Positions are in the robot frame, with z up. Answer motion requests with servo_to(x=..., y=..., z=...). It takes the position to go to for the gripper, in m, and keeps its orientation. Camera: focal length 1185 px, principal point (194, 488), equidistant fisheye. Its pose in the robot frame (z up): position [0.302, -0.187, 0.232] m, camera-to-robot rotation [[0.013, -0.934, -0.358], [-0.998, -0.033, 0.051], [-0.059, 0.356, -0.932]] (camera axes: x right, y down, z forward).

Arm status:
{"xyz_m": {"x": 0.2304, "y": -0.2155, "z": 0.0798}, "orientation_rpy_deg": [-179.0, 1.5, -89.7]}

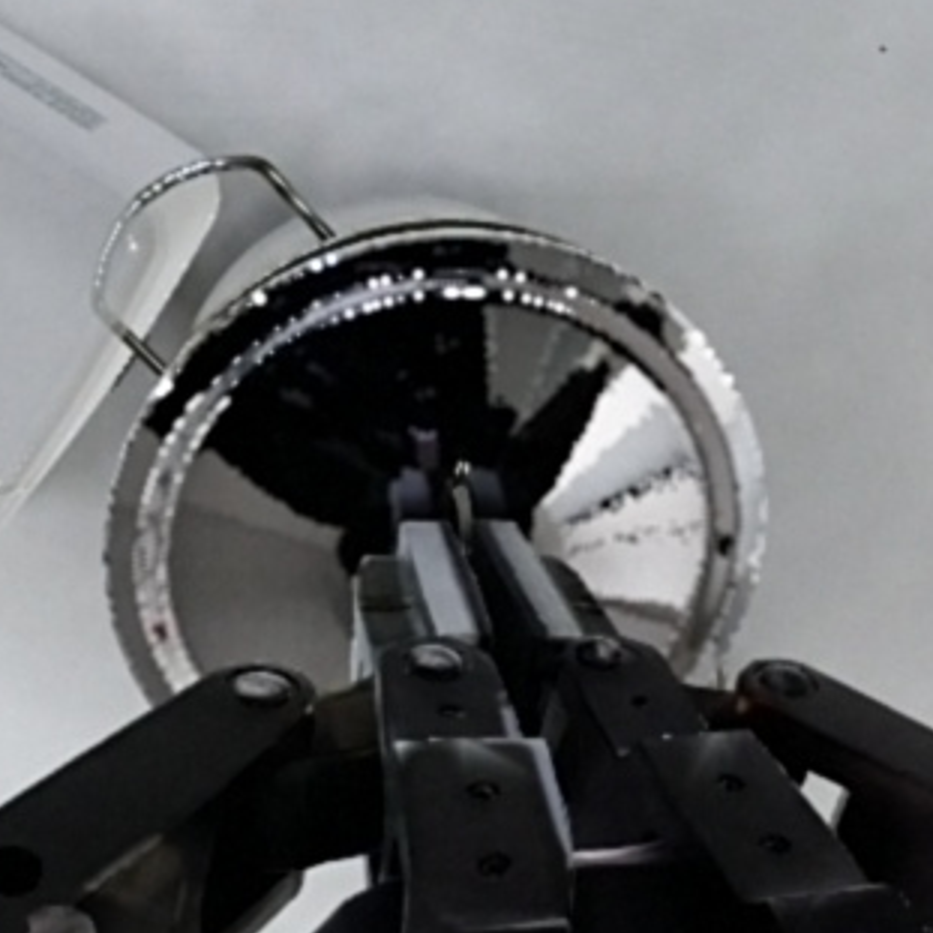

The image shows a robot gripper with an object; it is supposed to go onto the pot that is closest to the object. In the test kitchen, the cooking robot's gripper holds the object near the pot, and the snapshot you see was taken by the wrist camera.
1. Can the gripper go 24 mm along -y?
servo_to(x=0.2304, y=-0.2395, z=0.0798)

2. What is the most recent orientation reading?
[-179.0, 1.5, -89.7]
